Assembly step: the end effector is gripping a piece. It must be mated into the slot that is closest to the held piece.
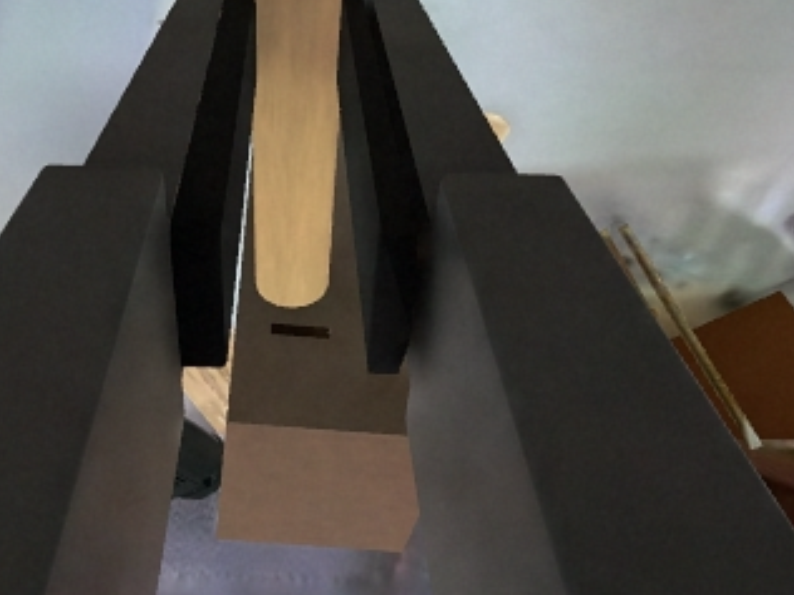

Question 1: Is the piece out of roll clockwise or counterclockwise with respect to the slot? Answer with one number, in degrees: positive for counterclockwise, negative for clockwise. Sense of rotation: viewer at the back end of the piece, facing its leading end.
0

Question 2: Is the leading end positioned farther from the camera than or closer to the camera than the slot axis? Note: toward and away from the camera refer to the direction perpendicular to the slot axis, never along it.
closer

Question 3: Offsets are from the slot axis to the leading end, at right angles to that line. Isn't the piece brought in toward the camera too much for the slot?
Yes

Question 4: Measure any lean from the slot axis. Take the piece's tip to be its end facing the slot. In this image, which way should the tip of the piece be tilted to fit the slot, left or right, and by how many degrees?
Left, 5 degrees

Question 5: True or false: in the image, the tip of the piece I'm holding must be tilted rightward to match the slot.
False
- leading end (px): [291, 303]
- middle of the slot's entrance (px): [300, 331]
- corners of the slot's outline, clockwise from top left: [271, 323], [329, 327], [330, 338], [270, 334]
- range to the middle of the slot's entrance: 14.1 cm
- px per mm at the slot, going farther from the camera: 4.5
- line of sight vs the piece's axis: 38°
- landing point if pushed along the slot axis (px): [276, 398]
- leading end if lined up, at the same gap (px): [317, 237]
